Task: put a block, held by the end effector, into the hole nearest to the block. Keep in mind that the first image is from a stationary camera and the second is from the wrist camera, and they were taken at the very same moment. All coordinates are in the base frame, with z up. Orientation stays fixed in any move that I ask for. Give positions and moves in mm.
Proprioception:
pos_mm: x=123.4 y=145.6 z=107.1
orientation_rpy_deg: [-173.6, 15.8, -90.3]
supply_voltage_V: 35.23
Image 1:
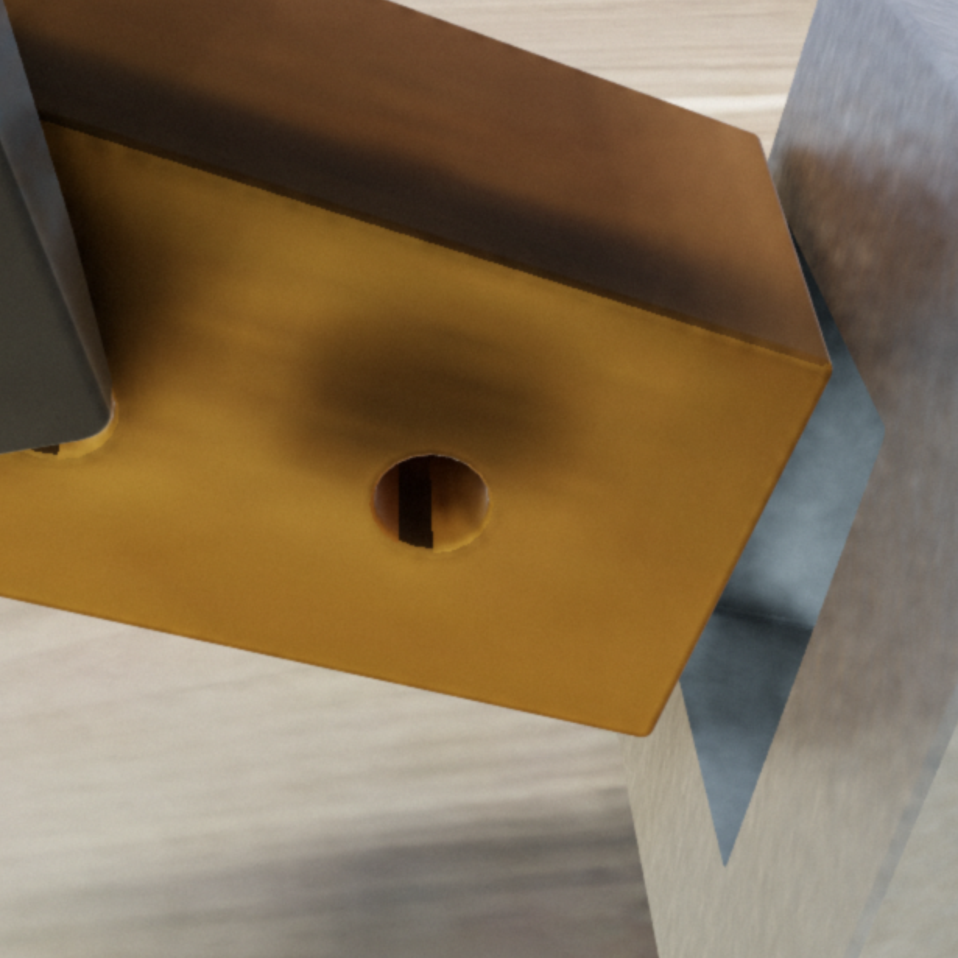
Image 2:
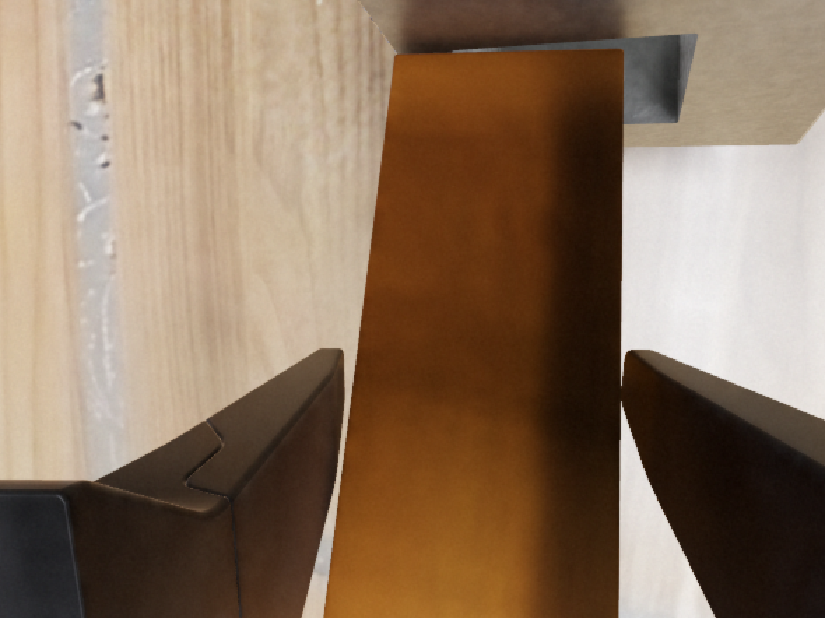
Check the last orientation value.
[-173.6, 15.8, -90.3]
